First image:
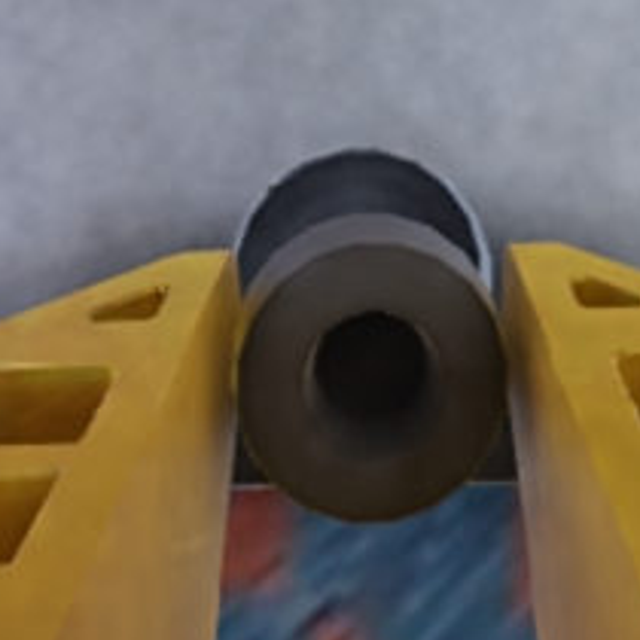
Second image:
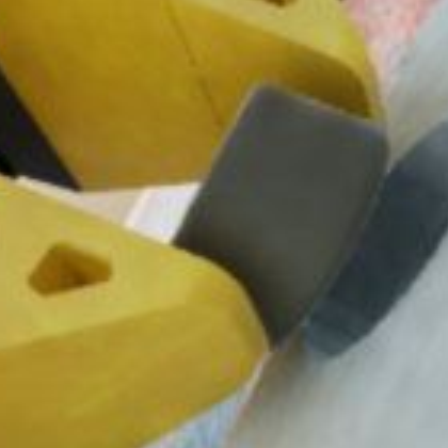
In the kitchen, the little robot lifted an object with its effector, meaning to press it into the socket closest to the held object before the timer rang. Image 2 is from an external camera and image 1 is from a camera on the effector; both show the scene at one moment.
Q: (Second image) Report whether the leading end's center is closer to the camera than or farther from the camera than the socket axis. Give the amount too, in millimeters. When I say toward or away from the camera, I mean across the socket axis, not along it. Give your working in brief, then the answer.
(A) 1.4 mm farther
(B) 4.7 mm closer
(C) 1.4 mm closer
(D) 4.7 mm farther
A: Leading end at (325, 246), socket at (382, 238)
Gap along the axis ≈ 3.0 mm
Pushed straight in, it lands at (351, 261)
Its miss has a component of 14.2 px farther from the camera
Scale that way ≈ 2.99 px/mm
Offset = 14.2 / 2.99 = 4.7 mm
Answer: D
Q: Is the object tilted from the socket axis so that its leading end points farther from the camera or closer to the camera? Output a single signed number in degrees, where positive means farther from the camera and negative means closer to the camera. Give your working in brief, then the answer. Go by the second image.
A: If it were straight, the object would be seen about 76° from end-on
It's seen about 79° from end-on
Its rear end leans 79 - 76 = 3° farther from the camera, so its leading end points closer to the camera
Answer: -3
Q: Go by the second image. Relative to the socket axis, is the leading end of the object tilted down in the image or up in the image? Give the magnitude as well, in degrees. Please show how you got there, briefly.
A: Leading end at (325, 246)
10 mm back along its center line: (237, 200)
If it were straight, that would be at (240, 196)
The difference has a component of 4.7 px down in the image
At about 10.06 px/mm, that's 4.7 / 10.06 = 0.5 mm
Its rear end leans asin(0.5 / 10) = 3° that way, so its leading end points up in the image
Answer: 3° up
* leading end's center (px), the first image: (367, 346)
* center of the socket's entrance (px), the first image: (361, 281)
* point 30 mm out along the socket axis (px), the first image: (370, 323)
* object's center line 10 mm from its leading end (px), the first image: (372, 373)
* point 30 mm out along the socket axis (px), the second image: (106, 78)
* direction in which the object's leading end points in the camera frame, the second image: [0.88, 0.46, -0.04]
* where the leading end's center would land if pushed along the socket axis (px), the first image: (366, 341)
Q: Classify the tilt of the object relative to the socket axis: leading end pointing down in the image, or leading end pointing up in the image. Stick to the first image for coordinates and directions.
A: up
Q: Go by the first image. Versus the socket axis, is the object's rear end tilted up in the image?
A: no
